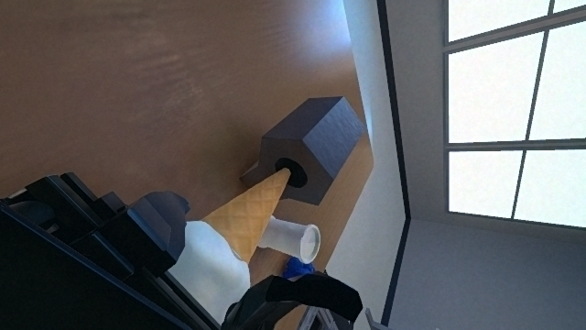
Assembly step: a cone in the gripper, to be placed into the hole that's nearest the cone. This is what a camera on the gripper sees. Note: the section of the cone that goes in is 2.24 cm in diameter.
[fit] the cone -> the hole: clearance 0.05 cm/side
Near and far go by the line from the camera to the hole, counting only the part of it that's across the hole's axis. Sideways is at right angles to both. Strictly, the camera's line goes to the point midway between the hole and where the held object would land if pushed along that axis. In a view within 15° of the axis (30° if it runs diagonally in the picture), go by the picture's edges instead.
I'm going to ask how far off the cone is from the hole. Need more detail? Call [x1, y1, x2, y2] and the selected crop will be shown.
[140, 50, 360, 270]
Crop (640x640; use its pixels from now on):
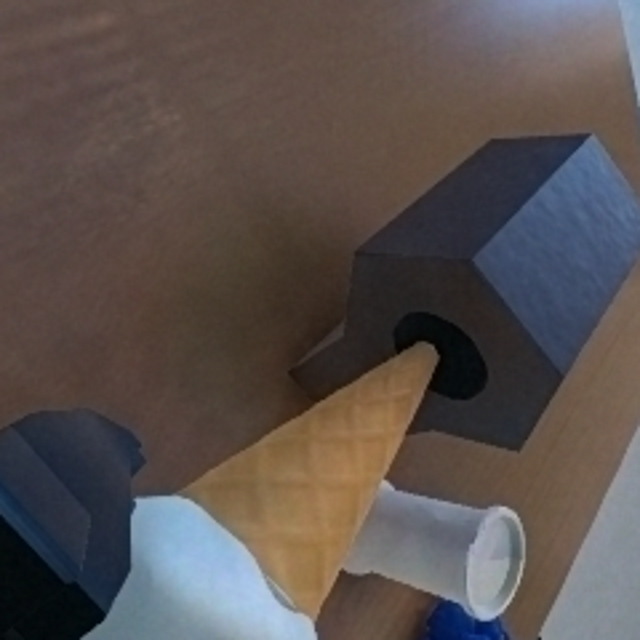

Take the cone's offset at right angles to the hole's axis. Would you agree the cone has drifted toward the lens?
Yes

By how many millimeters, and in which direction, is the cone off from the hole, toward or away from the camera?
5 mm toward the camera

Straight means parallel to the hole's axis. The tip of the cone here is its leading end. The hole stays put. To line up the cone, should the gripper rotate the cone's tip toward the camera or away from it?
Rotate the tip 4° away from the camera.

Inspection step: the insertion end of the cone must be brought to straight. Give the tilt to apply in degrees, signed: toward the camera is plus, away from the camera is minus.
-4°

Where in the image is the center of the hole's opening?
x=438, y=357

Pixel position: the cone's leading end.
x=431, y=348

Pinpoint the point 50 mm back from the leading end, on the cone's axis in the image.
x=250, y=550

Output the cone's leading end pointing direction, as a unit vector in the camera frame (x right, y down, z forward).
[0.54, -0.61, 0.58]

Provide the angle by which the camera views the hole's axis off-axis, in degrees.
53°

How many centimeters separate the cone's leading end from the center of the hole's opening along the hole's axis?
0.4 cm

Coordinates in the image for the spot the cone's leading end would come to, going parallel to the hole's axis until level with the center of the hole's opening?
x=440, y=337

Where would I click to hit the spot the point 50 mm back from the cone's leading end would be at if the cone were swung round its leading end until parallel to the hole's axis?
x=255, y=547
